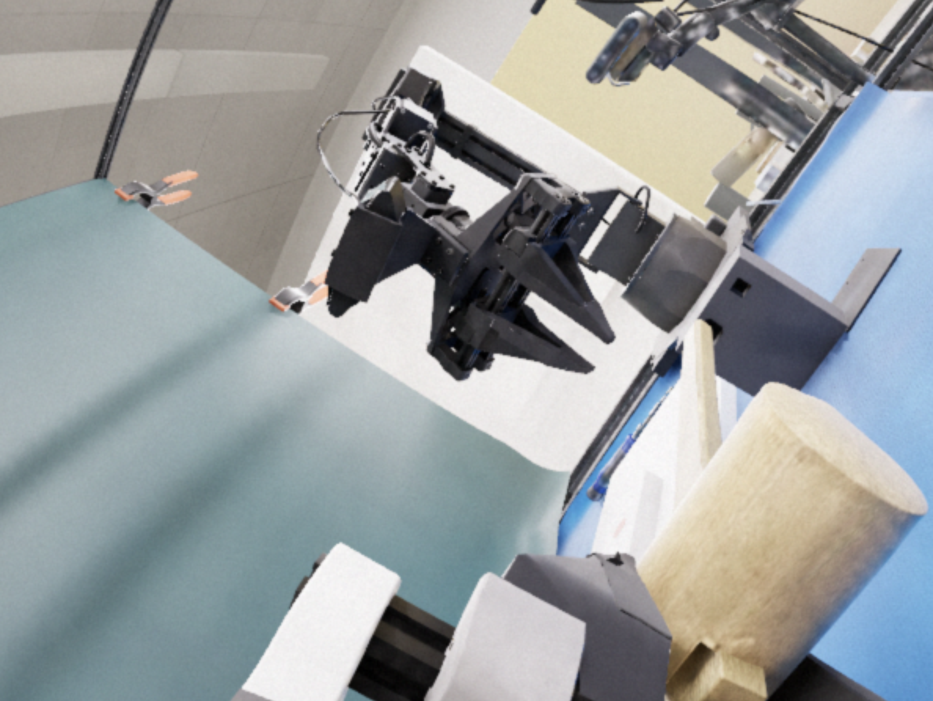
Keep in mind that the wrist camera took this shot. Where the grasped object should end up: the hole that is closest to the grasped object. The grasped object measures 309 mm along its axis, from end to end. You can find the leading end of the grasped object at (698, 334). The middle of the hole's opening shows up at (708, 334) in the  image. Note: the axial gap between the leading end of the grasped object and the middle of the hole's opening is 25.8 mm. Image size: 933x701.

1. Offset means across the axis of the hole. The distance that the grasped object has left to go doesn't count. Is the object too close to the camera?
Yes.
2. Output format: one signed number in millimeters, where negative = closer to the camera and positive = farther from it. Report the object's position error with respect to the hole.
-8.8
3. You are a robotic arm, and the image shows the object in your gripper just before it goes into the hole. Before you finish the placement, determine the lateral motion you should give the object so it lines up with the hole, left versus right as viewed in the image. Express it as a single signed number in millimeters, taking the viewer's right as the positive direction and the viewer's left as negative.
+6.0 mm
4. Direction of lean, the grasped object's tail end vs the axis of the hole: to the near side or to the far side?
Near side
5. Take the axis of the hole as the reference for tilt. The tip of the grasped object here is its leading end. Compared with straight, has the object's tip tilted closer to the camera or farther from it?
Farther from the camera.
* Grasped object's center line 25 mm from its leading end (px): (698, 346)
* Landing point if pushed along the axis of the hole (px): (700, 319)
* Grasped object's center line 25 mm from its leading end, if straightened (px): (695, 350)
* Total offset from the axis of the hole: 10.7 mm
